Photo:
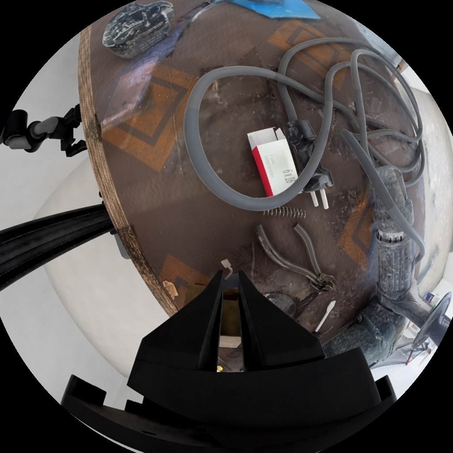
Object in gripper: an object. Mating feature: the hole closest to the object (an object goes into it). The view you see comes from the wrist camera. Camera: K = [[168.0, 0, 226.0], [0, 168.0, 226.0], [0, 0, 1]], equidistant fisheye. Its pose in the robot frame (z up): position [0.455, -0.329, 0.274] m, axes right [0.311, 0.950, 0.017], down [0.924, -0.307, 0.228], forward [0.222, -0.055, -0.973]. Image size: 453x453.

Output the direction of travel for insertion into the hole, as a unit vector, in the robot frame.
[0.83, -0.41, -0.39]

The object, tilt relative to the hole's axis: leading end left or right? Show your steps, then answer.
Leading end at (230, 285)
20 mm back along its center line: (229, 268)
If it were straight, that would be at (235, 267)
The difference has a component of 5.2 px left
At about 1.63 px/mm, that's 5.2 / 1.63 = 3.2 mm
Its rear end leans asin(3.2 / 20) = 9° that way, so its leading end points right
Answer: Right

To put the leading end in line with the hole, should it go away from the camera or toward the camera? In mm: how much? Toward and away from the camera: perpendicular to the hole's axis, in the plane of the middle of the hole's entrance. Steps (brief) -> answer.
Leading end at (230, 285), hole at (229, 296)
Gap along the axis ≈ 15.2 mm
Pushed straight in, it lands at (227, 296)
Its miss has a component of 0.7 px toward the camera
Scale that way ≈ 1.08 px/mm
Offset = 0.7 / 1.08 = 0.6 mm
Answer: Away, 0.6 mm

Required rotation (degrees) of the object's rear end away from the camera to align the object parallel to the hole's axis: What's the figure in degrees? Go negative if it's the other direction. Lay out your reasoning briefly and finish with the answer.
Leading end at (230, 285)
20 mm back along its center line: (229, 268)
If it were straight, that would be at (235, 267)
The difference has a component of 2.4 px toward the camera
At about 1.22 px/mm, that's 2.4 / 1.22 = 2.0 mm
Its rear end leans asin(2.0 / 20) = 6° that way, so its leading end points away from the camera
Answer: 6

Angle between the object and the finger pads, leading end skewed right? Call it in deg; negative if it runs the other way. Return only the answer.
2

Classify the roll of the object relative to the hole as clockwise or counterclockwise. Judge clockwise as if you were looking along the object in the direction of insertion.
Counterclockwise

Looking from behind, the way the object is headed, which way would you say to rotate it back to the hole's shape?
Clockwise.
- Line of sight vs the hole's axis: 32 deg
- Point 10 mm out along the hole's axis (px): (231, 289)
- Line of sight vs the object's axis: 31 deg
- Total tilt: 11 deg
